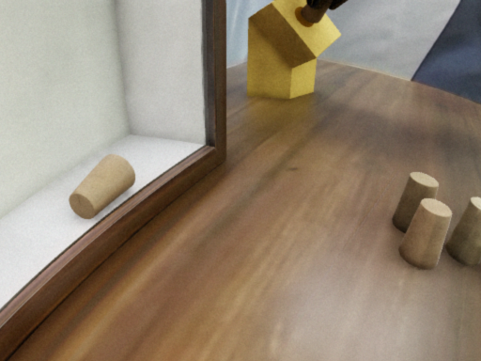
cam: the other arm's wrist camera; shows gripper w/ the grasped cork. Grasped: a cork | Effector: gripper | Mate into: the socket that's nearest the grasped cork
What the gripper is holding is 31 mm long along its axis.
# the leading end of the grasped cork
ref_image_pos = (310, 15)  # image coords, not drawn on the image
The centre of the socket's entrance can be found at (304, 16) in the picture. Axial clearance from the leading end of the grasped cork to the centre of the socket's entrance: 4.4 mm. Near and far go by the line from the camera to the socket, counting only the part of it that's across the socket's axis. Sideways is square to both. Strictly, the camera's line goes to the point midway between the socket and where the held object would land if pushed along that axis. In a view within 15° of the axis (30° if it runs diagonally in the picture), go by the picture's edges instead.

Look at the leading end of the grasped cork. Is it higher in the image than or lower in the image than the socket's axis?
lower
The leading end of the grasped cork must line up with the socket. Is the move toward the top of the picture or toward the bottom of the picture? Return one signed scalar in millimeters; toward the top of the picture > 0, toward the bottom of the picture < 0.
1.7
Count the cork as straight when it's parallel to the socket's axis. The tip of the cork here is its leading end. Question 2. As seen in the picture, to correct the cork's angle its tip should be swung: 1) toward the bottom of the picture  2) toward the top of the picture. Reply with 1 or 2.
2
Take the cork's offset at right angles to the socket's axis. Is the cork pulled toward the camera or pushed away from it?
pushed
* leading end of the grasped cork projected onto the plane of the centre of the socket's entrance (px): (307, 17)
